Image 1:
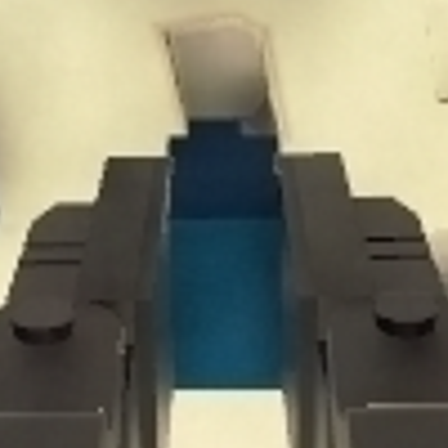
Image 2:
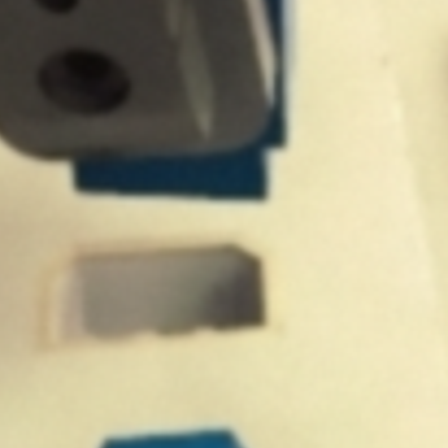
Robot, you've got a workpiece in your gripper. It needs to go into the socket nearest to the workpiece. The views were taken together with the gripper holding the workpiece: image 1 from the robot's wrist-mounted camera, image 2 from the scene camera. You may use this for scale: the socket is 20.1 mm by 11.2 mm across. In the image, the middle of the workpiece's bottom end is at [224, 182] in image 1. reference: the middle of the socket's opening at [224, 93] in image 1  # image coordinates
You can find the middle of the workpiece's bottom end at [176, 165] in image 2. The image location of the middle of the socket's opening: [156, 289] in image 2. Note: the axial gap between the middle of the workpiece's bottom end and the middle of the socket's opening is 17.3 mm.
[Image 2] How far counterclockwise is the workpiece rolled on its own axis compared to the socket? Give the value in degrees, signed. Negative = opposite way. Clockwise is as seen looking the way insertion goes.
-10
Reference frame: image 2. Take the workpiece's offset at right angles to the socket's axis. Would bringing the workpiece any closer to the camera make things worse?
Yes
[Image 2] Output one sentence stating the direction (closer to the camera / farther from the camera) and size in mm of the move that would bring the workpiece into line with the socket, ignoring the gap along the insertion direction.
Move it 1.9 mm farther from the camera.
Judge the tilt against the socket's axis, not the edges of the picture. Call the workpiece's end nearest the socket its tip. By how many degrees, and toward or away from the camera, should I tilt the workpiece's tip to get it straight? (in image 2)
4 degrees, toward the camera.
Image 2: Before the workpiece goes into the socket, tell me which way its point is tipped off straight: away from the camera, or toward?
Away
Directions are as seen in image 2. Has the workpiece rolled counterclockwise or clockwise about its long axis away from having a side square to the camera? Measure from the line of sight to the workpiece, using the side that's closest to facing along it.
Clockwise
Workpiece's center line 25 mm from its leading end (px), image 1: [227, 304]
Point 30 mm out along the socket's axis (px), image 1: [248, 221]
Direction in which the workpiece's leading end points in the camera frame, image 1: [0.03, -0.42, 0.91]
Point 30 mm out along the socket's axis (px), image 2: [143, 38]
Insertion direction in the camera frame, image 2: [-0.02, 0.78, 0.63]
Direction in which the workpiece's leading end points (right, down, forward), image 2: [0.01, 0.73, 0.68]
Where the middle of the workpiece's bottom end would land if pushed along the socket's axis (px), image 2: [181, 303]
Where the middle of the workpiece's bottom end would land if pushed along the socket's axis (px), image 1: [212, 112]
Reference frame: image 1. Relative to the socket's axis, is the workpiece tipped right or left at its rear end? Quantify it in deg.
Left, 4 deg
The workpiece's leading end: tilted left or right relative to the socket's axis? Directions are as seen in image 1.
Right
